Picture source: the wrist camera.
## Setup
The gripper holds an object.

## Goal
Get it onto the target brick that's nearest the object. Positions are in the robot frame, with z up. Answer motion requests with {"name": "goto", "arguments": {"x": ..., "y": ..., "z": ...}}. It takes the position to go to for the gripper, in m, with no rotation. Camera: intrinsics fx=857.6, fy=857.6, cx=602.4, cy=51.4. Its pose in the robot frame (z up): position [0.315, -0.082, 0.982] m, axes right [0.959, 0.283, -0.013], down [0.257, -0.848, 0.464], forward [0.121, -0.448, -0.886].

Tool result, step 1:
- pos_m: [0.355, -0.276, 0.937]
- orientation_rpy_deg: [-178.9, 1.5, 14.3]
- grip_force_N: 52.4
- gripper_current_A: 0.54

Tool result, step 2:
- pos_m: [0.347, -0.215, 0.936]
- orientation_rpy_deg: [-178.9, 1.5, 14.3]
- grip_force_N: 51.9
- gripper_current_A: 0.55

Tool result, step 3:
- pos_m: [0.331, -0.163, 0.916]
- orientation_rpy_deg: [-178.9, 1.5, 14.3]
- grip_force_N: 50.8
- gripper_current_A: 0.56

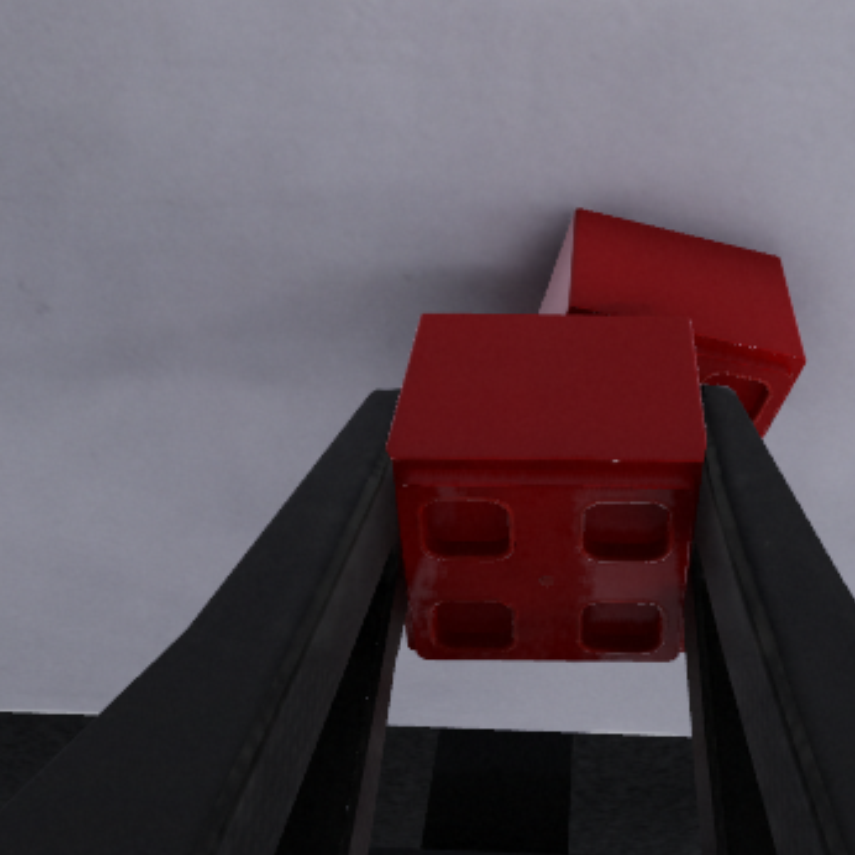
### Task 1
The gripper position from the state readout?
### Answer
[0.331, -0.163, 0.916]
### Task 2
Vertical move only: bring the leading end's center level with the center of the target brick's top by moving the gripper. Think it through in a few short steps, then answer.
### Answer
Now at [0.331, -0.163, 0.916]
Move by [0.000, 0.000, -0.003]
x: 0.331 + 0.000 = 0.331
y: -0.163 + 0.000 = -0.163
z: 0.916 - 0.003 = 0.913
Answer: {"name": "goto", "arguments": {"x": 0.331, "y": -0.163, "z": 0.913}}
